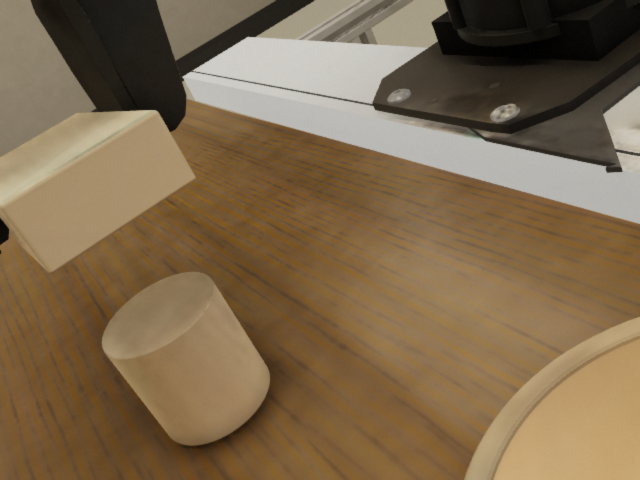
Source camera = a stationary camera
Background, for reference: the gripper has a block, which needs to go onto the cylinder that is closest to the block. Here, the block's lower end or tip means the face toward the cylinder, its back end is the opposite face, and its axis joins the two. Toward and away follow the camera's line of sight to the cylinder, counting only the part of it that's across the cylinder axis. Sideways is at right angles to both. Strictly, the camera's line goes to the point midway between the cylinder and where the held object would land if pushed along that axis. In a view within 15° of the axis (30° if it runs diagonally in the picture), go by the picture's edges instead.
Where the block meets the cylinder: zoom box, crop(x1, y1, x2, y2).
crop(0, 110, 360, 470)
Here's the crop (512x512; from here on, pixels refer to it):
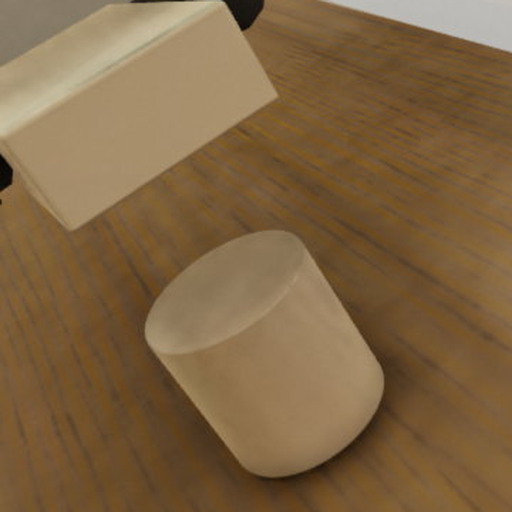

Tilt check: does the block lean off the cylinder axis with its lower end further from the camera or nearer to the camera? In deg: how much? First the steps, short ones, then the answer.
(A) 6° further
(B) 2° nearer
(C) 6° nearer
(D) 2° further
Lower end at (123, 137)
10 mm back along its center line: (84, 79)
If it were straight, that would be at (84, 81)
The difference has a component of 1.7 px further from the camera
At about 1.73 px/mm, that's 1.7 / 1.73 = 1.0 mm
Its back end leans asin(1.0 / 10) = 6° that way, so its lower end points nearer to the camera
Answer: C

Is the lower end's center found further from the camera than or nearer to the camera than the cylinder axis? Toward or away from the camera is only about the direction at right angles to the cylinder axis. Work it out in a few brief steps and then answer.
Lower end at (123, 137), cylinder at (223, 287)
Gap along the axis ≈ 30.4 mm
Pushed straight on, it lands at (227, 290)
Its miss has a component of 4.9 px nearer to the camera
Scale that way ≈ 2.8 px/mm
Offset = 4.9 / 2.8 = 1.8 mm
Answer: Nearer

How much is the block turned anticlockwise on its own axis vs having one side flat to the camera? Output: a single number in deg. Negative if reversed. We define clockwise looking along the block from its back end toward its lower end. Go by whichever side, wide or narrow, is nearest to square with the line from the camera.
7
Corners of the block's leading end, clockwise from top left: (3, 168), (157, 73), (281, 97), (72, 235)
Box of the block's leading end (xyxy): [3, 73, 281, 235]
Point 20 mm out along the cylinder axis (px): (157, 191)
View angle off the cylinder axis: 63°
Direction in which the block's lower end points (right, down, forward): [0.43, 0.81, 0.39]
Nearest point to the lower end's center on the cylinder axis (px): (119, 136)
